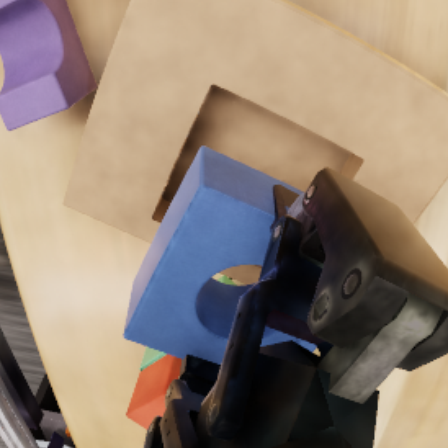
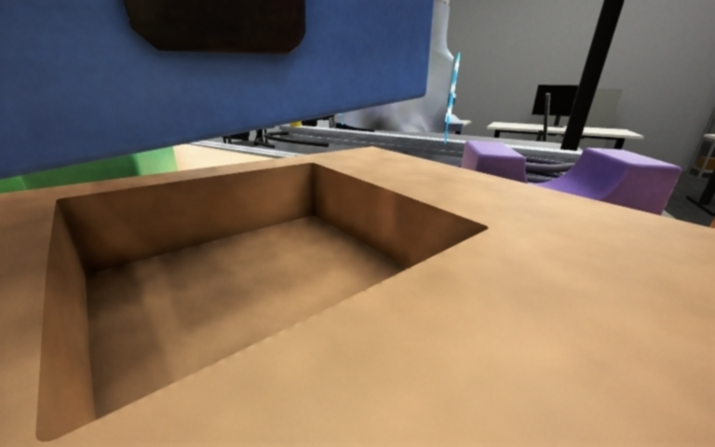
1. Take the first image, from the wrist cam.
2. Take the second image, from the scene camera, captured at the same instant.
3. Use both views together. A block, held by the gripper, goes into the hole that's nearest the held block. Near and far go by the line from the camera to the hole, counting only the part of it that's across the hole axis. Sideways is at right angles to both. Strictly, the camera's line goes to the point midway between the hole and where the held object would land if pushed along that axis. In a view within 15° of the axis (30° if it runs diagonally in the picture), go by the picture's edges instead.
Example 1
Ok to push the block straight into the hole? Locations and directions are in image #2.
No. Tilt the block's tail end 6° right and 6° away from the camera, pivoting on its leading end. Turn it 3° counterclockwise, as seen from its tail end. Move the block 10.2 mm right and 15.1 mm towards the camera. Then push it straight in.

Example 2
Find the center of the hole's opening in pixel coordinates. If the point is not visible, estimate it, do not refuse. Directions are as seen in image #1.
[252, 190]

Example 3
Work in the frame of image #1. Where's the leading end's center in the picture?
[241, 250]

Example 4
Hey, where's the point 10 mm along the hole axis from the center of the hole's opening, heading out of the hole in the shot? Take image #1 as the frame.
[251, 199]

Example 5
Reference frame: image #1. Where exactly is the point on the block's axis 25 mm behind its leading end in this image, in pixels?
[245, 285]

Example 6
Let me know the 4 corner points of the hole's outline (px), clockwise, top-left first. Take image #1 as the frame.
[211, 82], [366, 159], [286, 279], [150, 219]

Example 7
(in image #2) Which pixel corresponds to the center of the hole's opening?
[263, 212]

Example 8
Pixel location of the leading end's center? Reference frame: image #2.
[203, 98]

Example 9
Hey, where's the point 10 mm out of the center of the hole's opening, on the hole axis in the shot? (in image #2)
[259, 172]

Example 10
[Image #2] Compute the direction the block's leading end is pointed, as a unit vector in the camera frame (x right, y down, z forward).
[0.03, 0.85, 0.53]

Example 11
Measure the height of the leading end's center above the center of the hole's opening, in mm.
24.9 mm

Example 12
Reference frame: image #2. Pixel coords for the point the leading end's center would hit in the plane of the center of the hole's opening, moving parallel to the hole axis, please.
[218, 196]

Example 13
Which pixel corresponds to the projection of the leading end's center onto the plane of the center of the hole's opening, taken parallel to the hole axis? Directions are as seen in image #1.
[245, 222]

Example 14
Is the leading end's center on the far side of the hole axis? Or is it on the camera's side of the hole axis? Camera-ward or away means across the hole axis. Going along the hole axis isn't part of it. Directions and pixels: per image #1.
Far side

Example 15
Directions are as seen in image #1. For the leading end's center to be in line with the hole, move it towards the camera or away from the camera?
Towards
